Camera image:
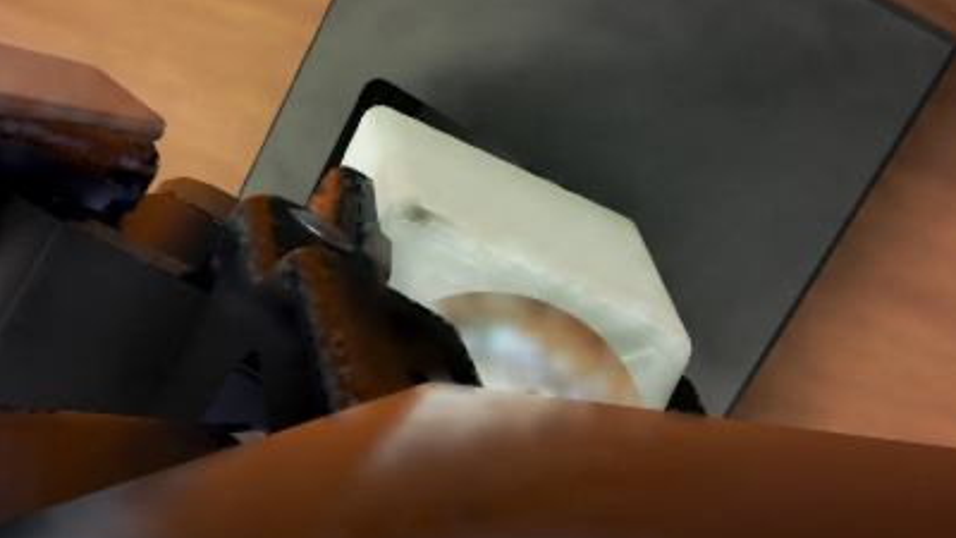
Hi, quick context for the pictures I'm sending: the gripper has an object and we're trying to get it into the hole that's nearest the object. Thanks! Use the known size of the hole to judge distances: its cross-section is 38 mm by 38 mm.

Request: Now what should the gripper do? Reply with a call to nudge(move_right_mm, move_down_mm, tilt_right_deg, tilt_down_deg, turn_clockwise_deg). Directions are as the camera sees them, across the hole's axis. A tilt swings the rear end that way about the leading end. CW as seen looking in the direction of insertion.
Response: nudge(-4.5, 0.7, -21, 6, 3)
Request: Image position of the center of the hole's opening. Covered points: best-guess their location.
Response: [434, 277]
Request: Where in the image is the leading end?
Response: [443, 297]
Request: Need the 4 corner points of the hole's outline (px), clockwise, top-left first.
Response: [371, 71], [638, 231], [495, 479], [247, 320]
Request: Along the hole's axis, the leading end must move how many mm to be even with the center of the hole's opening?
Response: 9.7 mm
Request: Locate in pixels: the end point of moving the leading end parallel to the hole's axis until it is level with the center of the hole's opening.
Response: [468, 275]
